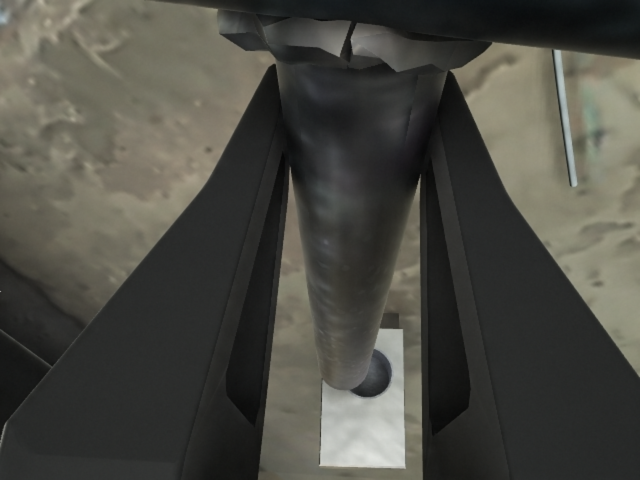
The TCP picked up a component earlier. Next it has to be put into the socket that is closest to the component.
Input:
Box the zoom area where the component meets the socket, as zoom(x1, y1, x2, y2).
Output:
zoom(260, 290, 410, 440)
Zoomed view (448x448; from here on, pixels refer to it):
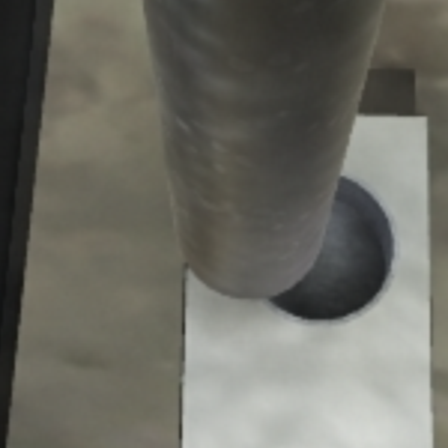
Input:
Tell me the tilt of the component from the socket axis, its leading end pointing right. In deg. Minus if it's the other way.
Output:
0
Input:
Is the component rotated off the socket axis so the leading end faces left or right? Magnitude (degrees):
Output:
0°
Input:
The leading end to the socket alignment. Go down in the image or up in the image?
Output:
down
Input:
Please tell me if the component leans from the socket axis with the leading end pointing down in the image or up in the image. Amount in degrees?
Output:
up, 1°
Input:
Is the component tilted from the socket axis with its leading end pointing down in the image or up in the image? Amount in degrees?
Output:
up, 1°
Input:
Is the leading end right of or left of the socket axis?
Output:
left
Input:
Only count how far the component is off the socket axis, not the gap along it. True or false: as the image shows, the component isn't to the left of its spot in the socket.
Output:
False
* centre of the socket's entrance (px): [319, 245]
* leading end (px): [249, 224]
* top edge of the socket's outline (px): [317, 171]
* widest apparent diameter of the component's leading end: 150 px
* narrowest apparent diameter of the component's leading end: 147 px
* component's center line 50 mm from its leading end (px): [255, 163]
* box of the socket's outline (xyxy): [245, 172, 393, 320]
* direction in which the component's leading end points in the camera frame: [0.02, 0.36, 0.93]
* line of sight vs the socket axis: 11°
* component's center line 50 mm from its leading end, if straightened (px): [252, 157]
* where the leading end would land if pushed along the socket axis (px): [248, 240]
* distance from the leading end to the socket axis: 12.4 mm
